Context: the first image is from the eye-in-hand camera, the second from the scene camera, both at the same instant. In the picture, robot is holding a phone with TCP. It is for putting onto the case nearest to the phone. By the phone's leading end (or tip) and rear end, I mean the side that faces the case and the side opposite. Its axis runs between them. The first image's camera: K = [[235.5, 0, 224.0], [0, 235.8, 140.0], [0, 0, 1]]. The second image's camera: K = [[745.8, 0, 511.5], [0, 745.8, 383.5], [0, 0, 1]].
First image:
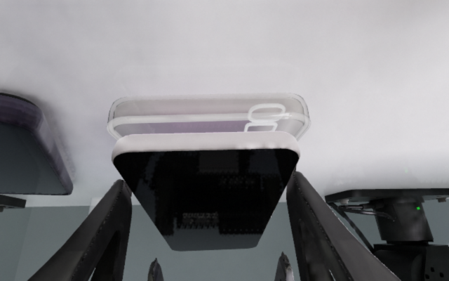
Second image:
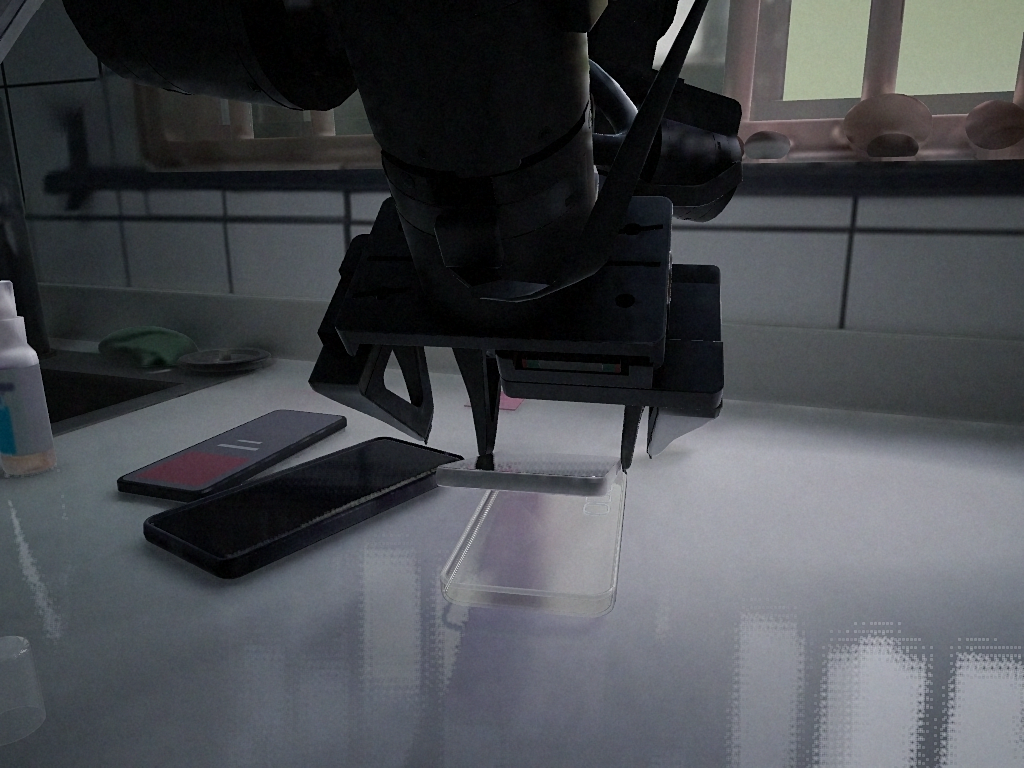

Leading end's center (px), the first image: (212, 206)
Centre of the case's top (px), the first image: (214, 171)
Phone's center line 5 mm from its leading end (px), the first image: (212, 214)
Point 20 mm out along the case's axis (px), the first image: (215, 204)
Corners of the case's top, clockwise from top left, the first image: (92, 121), (322, 115), (257, 189), (175, 192)
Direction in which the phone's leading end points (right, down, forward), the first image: [-0.04, -0.79, 0.61]
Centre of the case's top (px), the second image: (547, 514)
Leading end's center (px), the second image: (542, 479)
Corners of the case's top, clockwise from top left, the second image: (502, 458), (628, 466), (616, 599), (432, 582)
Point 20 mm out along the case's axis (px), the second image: (547, 477)
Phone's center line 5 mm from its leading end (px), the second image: (543, 468)
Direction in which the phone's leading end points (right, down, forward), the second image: [-0.05, 1.00, -0.03]
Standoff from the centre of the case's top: 20 mm
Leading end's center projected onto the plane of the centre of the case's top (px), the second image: (542, 517)
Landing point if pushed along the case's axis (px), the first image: (211, 173)
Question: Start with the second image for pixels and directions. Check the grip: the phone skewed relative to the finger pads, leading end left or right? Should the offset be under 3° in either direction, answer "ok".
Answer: ok
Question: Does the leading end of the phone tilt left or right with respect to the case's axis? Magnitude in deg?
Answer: Left, 2°
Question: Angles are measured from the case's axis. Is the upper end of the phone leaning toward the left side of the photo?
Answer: No
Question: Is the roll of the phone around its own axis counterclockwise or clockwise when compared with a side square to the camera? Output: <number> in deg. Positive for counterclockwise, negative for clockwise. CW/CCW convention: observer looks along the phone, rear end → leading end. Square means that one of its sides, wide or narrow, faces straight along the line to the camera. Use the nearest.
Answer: -8
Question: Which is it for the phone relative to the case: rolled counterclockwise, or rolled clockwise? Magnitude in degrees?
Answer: Clockwise, 1°
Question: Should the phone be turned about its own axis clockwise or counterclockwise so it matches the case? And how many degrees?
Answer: Counterclockwise, 1°
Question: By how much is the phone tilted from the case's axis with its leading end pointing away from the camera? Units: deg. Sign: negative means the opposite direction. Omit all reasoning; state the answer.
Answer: -16
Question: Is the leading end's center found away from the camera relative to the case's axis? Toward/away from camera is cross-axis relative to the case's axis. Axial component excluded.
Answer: No
